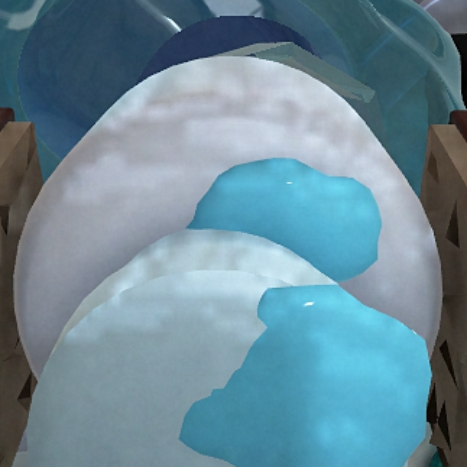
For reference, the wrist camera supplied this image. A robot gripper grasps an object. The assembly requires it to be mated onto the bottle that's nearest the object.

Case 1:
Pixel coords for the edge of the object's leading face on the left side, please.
(68, 216)
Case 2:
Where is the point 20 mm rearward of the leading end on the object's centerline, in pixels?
(226, 301)
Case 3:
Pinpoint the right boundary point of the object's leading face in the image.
(394, 222)
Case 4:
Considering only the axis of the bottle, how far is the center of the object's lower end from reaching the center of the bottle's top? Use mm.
Can't tell exactly from nearly end-on: probably 0 to 8 mm. A look from the side would help.
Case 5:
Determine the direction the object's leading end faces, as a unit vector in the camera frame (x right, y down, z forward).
[0.02, -0.21, 0.98]
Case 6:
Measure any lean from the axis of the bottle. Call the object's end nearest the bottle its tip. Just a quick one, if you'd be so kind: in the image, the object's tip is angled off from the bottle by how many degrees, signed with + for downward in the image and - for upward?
-5°
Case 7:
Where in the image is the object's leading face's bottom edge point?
(231, 369)
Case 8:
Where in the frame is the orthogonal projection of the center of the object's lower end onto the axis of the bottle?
(283, 177)
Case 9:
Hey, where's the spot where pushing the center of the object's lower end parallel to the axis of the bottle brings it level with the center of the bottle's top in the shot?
(225, 210)
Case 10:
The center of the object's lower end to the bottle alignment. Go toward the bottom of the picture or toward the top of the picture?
up
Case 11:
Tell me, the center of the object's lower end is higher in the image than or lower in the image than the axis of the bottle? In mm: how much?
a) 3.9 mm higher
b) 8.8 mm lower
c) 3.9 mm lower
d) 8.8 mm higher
c
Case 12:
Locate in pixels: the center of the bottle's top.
(275, 171)
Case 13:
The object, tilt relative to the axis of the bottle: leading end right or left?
right
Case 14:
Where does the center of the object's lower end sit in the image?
(231, 219)
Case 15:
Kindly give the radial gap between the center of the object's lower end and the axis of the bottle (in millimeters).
6.4
